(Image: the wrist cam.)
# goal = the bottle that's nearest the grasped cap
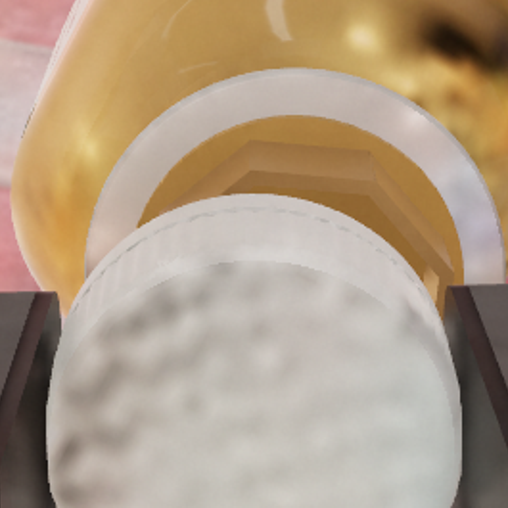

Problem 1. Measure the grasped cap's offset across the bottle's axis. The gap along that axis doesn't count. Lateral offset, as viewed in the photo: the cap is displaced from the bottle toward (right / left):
Left

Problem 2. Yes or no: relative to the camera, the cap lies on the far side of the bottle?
Yes

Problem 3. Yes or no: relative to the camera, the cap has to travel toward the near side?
Yes
